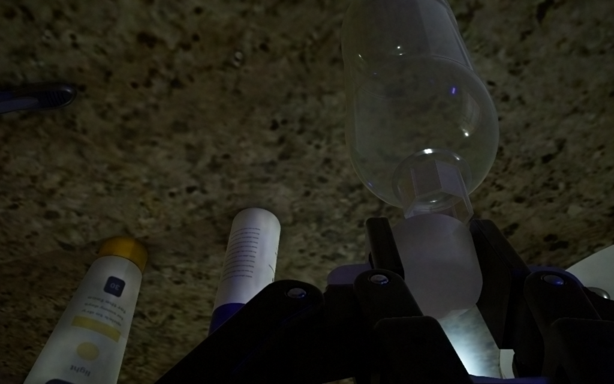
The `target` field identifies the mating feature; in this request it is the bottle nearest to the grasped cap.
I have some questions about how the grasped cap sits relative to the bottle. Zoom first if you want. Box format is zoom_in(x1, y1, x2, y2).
zoom_in(330, 110, 540, 320)
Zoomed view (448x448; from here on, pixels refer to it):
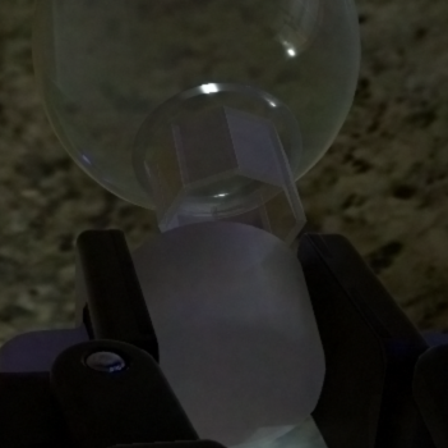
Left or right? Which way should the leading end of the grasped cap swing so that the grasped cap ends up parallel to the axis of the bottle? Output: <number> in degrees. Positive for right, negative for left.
0
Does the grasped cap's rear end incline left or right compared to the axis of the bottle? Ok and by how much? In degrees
0 degrees
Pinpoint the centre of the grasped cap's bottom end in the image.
[206, 292]
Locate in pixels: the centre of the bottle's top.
[232, 224]
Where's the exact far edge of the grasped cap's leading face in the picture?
[221, 356]
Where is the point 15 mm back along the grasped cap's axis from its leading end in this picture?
[221, 370]
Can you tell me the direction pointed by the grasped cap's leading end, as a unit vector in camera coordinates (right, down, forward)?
[0.04, -0.62, 0.78]
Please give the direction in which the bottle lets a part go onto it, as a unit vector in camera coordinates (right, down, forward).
[0.03, -0.63, 0.77]
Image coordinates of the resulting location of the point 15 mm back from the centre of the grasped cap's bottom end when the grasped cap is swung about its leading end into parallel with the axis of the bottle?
[222, 370]
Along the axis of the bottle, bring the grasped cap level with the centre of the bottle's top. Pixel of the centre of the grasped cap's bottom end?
[193, 223]
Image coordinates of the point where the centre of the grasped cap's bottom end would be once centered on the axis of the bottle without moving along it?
[249, 292]
